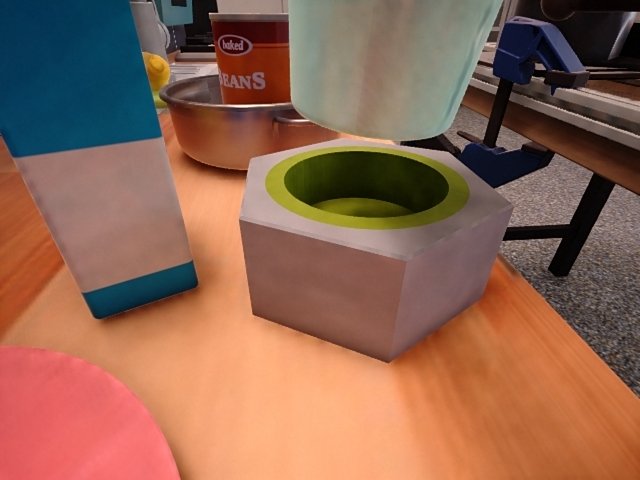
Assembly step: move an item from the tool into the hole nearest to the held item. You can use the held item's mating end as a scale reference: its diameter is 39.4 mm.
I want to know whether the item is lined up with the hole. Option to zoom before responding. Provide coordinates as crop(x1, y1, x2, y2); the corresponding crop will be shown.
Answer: crop(150, 0, 530, 380)
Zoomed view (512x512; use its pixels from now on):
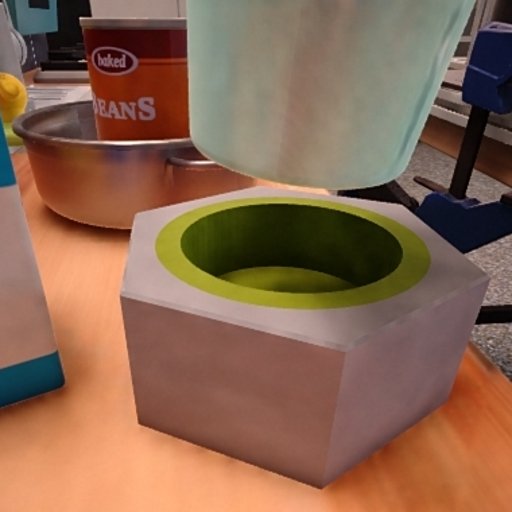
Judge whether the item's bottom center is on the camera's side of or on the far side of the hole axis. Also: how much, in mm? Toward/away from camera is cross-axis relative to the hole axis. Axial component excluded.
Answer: Far side, 0.8 mm
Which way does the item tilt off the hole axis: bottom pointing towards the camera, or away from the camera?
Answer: Away
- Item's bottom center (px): [295, 153]
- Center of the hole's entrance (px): [289, 239]
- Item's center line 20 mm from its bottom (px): [320, 17]
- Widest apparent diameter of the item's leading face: 215 px
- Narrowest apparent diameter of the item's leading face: 63 px
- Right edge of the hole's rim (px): [401, 246]
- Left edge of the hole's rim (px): [182, 233]
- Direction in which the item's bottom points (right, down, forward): [-0.10, 0.80, 0.60]
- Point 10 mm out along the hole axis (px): [293, 187]
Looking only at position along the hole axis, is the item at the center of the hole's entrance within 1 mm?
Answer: No
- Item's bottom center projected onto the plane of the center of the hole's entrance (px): [288, 237]
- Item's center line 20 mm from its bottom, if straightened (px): [306, 16]
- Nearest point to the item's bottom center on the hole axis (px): [296, 154]
